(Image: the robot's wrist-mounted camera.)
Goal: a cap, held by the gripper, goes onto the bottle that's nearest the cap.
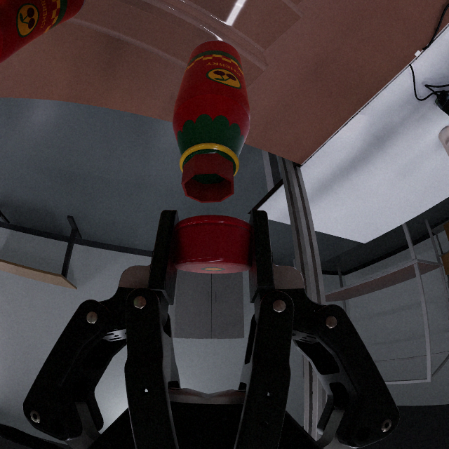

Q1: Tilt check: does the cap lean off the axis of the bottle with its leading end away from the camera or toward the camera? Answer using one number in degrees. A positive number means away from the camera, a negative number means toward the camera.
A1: -7.9

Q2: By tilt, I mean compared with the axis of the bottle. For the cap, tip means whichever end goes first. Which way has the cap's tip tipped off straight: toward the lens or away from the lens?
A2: Toward the lens, by 7.9°.

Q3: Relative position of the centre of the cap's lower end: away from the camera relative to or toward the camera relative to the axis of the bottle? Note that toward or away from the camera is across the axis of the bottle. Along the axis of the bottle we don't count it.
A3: Toward

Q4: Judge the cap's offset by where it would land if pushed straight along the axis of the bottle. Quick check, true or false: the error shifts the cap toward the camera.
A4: True
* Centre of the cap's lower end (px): [213, 228]
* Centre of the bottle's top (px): [208, 188]
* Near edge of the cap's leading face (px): [214, 213]
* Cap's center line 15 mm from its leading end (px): [213, 260]
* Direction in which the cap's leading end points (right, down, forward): [0.00, -0.94, 0.33]
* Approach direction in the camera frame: [-0.01, -0.89, 0.46]
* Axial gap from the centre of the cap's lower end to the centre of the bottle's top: 2.9 cm
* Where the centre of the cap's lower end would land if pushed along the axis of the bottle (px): [214, 179]
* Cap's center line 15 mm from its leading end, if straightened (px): [213, 259]
